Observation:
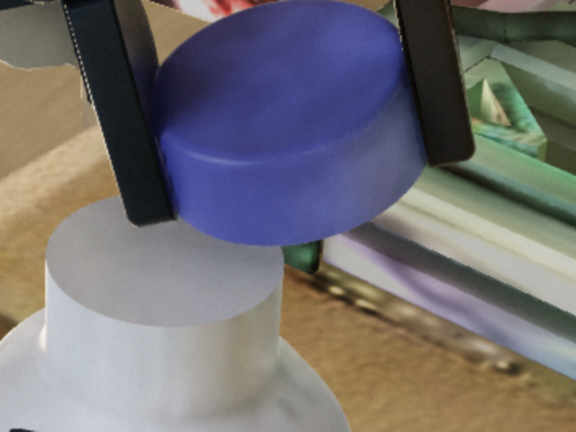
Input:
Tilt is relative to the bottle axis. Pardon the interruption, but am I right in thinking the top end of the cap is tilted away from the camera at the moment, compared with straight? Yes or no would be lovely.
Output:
No

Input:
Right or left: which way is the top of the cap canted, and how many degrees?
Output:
Left, 15 degrees

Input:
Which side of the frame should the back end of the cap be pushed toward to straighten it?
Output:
Right

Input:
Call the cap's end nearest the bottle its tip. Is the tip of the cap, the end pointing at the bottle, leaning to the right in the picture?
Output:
Yes

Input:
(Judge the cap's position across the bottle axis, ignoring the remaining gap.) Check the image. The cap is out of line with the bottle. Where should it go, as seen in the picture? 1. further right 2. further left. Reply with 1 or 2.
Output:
2

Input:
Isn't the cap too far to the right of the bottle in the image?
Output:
Yes

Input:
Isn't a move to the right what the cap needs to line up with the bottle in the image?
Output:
No

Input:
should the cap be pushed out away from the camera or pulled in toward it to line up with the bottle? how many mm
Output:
pulled in toward the camera, 5.6 mm
